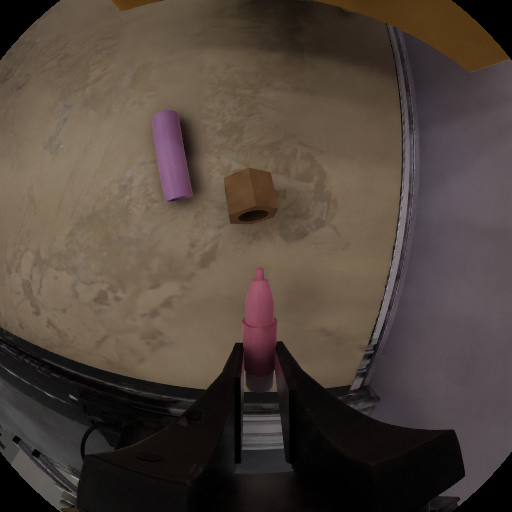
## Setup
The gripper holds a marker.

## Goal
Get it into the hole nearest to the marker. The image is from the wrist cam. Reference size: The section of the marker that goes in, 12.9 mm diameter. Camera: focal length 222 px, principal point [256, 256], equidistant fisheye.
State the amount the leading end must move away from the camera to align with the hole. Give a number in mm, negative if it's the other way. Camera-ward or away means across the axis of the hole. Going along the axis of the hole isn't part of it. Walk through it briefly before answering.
Leading end at [259, 267], hole at [253, 216]
Gap along the axis ≈ 27.8 mm
Pushed straight in, it lands at [250, 218]
Its miss has a component of 1.5 px away from the camera
Scale that way ≈ 0.57 px/mm
Offset = 1.5 / 0.57 = 2.6 mm
Answer: -2.6
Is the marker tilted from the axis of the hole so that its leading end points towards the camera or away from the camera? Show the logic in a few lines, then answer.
If it were straight, the marker would be seen about 84° from end-on
It's seen about 100° from end-on
Its rear end leans 100 - 84 = 16° away from the camera, so its leading end points towards the camera
Answer: Towards
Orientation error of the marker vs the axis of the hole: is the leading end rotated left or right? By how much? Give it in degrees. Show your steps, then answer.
Leading end at [259, 267]
50 mm back along its center line: [259, 349]
If it were straight, that would be at [276, 357]
The difference has a component of 15.8 px left
At about 1.76 px/mm, that's 15.8 / 1.76 = 9.0 mm
Its rear end leans asin(9.0 / 50) = 10° that way, so its leading end points right
Answer: Right, 10°
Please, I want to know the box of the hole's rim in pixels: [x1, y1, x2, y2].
[237, 210, 268, 221]
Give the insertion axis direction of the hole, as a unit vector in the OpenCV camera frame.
[-0.18, -0.97, 0.15]
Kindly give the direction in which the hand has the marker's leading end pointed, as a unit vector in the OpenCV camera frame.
[0.00, -0.99, -0.12]
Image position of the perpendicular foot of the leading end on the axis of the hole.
[262, 266]
